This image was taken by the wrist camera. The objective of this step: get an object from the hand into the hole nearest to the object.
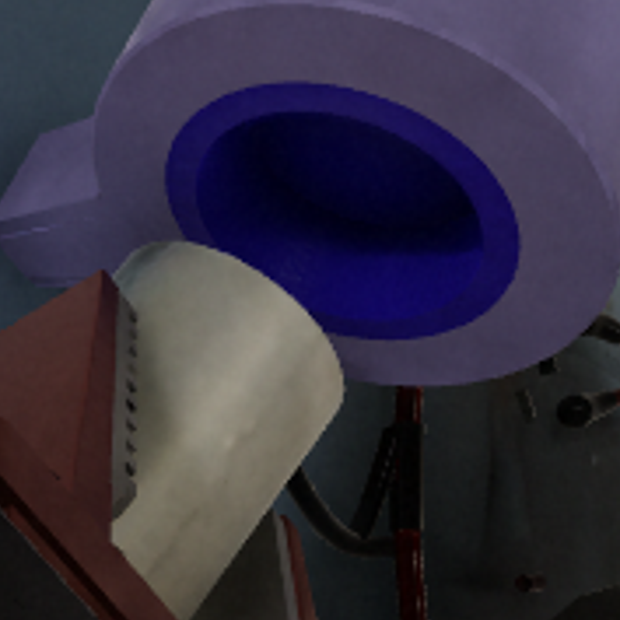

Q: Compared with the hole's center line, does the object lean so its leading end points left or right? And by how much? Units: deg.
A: 11 degrees right
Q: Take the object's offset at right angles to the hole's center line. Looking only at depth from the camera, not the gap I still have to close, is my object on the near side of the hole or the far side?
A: It's on the far side.
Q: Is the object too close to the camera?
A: No.
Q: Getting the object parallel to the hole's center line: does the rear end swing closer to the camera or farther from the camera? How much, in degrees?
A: 3 degrees closer
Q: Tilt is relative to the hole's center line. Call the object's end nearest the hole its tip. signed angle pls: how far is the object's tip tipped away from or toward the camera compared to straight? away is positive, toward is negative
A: -3°
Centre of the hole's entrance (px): (332, 224)
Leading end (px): (230, 335)
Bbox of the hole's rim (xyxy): [195, 111, 483, 320]
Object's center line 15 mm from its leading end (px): (171, 413)
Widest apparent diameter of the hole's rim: 298 px
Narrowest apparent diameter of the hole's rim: 194 px
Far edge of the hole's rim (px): (294, 302)
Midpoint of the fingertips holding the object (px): (147, 445)
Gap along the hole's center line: 9.1 mm
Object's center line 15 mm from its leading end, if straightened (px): (190, 421)
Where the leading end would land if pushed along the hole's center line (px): (253, 286)
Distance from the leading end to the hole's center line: 20.0 mm
